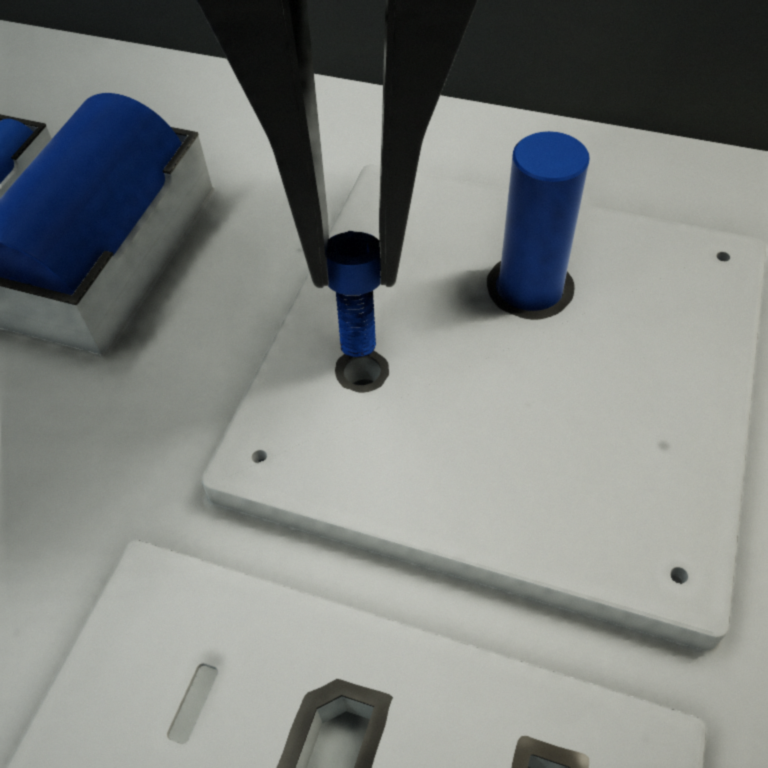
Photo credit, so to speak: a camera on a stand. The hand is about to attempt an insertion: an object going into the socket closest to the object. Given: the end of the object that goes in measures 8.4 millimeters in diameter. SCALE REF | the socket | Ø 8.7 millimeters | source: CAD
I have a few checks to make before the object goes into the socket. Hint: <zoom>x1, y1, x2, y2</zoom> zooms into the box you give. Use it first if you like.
<zoom>290, 260, 460, 430</zoom>
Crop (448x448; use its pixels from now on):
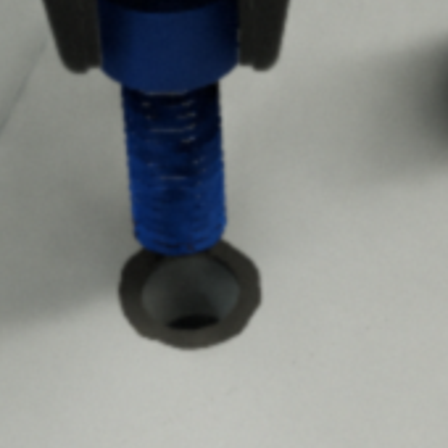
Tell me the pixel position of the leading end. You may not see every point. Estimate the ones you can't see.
(180, 230)
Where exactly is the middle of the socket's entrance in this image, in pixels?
(189, 290)
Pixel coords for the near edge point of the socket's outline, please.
(193, 330)
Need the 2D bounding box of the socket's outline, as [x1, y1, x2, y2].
[140, 250, 239, 330]
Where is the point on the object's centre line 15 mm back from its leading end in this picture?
(173, 96)
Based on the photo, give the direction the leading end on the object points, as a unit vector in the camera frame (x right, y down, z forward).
[0.02, 0.72, 0.69]
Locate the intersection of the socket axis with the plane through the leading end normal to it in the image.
(187, 268)
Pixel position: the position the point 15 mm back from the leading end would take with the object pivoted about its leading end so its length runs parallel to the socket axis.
(169, 119)
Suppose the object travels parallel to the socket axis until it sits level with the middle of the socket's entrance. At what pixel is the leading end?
(182, 251)
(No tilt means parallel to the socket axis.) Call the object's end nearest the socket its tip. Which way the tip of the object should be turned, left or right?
It should be turned to the right.
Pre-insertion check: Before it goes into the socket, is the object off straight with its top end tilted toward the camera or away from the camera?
Its top end is tilted 11° away from the camera.
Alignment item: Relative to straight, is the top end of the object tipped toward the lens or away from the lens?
The top end is tipped 11° away from the lens.
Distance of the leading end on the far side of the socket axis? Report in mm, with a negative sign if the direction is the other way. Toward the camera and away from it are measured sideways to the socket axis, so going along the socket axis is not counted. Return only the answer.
4.4
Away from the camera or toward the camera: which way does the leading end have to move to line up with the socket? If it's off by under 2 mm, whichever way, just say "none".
toward
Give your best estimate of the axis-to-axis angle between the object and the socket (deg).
11
